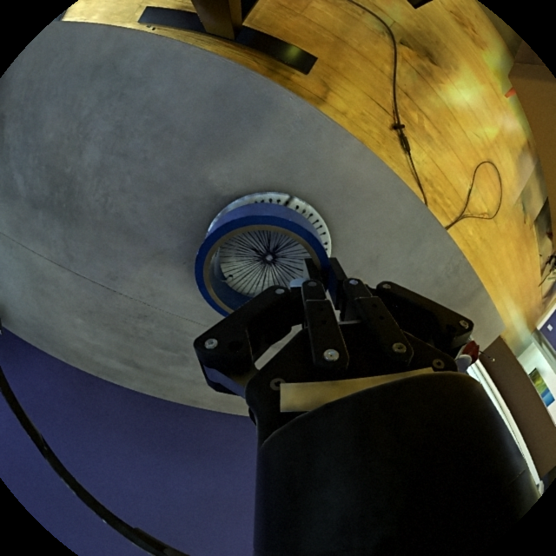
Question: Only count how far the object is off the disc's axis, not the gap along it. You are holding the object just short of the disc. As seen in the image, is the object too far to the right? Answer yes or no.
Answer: No

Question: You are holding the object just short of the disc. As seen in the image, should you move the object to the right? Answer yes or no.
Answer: Yes

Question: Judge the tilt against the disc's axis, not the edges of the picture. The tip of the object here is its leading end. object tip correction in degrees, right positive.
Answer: -6

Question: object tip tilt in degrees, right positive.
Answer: 6

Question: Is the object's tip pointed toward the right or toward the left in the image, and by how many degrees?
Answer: Toward the right, 6°

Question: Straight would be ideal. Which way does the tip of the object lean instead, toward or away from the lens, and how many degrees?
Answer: Away from the lens, 2°

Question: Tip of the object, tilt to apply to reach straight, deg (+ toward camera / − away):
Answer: 2°
